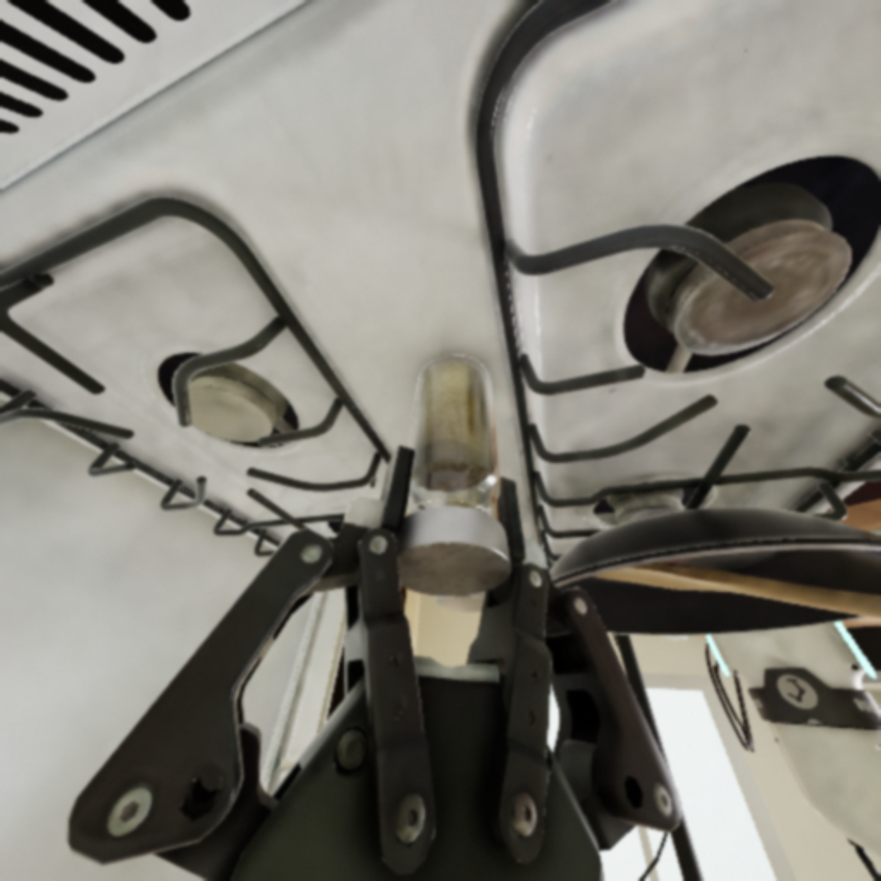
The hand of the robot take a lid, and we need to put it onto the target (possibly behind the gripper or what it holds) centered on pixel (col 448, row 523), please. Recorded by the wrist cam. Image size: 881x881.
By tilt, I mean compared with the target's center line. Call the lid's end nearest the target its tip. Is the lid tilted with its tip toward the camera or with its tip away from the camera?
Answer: It's tilted 6° with its tip away from the camera.
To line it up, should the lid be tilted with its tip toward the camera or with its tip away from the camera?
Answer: Tilt it 6° with its tip toward the camera.
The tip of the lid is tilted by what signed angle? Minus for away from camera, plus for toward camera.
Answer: -6°
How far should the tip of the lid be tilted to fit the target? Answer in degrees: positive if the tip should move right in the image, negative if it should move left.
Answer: +3°
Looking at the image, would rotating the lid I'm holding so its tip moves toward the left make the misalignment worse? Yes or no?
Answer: Yes
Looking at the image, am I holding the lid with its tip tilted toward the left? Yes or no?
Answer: Yes
